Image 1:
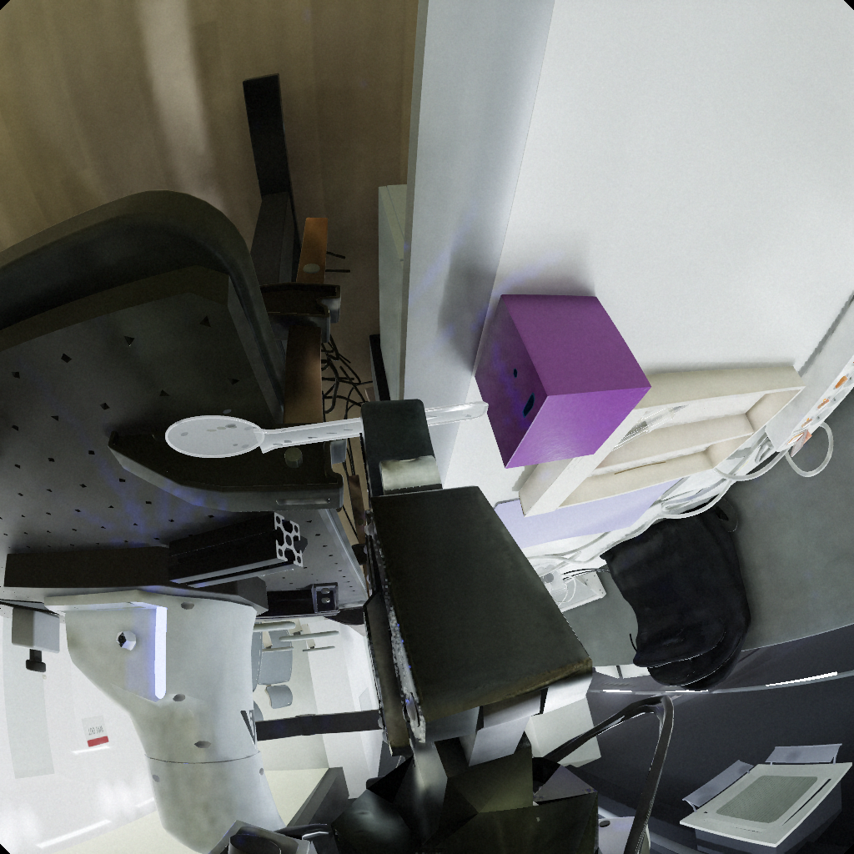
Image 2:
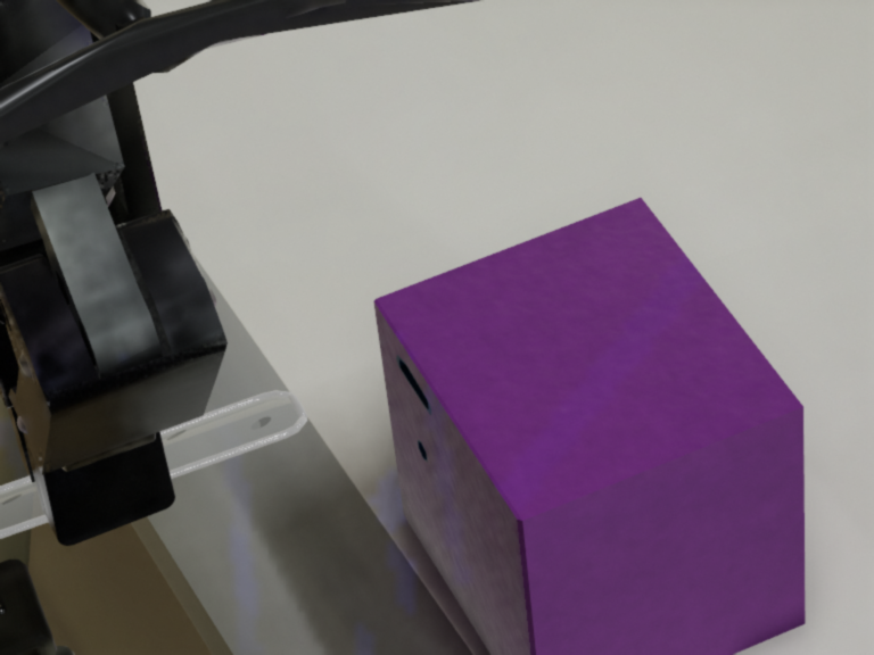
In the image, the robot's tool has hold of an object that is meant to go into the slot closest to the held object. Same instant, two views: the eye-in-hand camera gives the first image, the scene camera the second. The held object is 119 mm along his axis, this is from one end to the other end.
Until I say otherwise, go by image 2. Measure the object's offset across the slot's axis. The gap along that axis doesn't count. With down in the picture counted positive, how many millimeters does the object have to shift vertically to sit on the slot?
3 mm
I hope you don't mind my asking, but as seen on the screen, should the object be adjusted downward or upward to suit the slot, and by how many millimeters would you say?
Downward, 3 mm
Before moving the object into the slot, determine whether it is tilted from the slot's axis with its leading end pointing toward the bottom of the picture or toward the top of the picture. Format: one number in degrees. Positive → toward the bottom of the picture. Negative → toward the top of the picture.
1
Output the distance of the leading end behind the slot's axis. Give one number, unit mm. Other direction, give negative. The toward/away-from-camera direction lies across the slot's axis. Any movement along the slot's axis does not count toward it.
1
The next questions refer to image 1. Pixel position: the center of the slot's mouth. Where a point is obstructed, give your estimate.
[528, 406]
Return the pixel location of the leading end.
[486, 410]
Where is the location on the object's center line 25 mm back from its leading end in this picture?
[422, 417]
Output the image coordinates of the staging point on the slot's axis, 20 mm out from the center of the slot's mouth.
[482, 411]
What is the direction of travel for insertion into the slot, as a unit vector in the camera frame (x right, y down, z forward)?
[0.97, -0.11, 0.21]
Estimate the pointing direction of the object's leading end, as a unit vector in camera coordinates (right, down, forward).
[0.97, -0.12, 0.22]
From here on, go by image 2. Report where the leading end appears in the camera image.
[301, 404]
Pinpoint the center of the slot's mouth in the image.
[413, 382]
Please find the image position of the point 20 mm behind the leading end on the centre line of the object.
[192, 444]
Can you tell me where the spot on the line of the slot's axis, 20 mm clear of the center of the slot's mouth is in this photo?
[307, 424]
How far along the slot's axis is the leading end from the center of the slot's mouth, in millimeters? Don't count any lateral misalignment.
20 mm
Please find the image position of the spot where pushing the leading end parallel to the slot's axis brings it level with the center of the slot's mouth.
[404, 363]
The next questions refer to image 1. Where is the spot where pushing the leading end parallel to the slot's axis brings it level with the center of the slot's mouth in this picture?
[532, 405]
